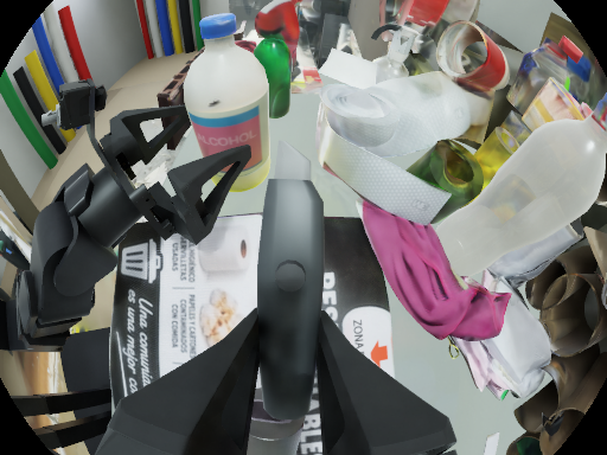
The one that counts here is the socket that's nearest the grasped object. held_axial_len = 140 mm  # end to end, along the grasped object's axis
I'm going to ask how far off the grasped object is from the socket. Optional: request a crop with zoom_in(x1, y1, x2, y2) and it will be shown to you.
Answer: zoom_in(130, 175, 410, 455)
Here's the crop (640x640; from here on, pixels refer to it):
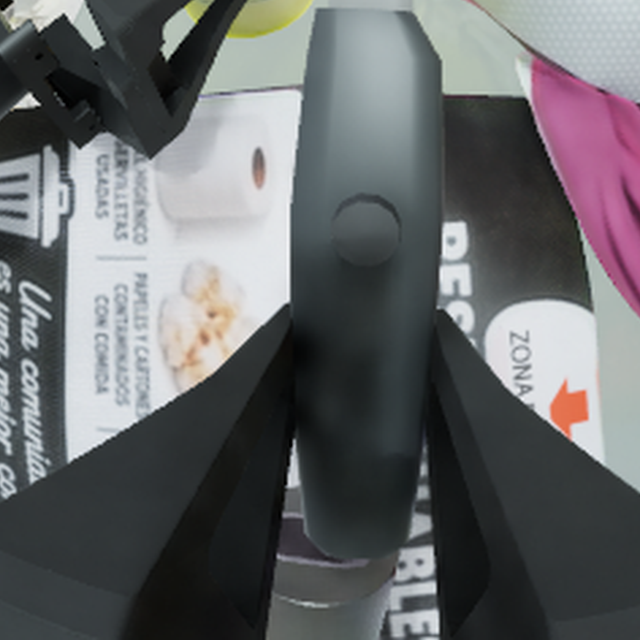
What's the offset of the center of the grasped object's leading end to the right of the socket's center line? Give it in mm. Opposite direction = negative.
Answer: +10.7
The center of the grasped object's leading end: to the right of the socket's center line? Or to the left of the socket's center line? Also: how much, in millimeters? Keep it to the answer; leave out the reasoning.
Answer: 10.7 mm right
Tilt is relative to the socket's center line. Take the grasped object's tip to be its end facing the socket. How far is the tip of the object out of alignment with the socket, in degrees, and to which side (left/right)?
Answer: 5 degrees, right
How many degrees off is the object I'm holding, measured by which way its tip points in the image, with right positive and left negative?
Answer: 5°
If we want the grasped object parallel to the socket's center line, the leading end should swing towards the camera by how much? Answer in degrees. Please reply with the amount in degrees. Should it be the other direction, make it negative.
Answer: 0
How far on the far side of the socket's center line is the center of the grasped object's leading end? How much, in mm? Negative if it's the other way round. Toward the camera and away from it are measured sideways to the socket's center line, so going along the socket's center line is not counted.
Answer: -10.4
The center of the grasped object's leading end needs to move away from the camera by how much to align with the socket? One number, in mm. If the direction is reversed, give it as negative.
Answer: +10.4
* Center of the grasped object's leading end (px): (357, 545)
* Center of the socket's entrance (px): (316, 539)
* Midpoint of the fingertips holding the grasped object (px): (364, 328)
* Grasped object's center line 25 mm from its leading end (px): (359, 479)
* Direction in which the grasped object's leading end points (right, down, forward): [-0.05, 0.99, 0.09]
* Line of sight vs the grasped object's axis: 39 degrees
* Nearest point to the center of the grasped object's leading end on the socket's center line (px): (319, 511)
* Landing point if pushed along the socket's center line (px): (352, 572)
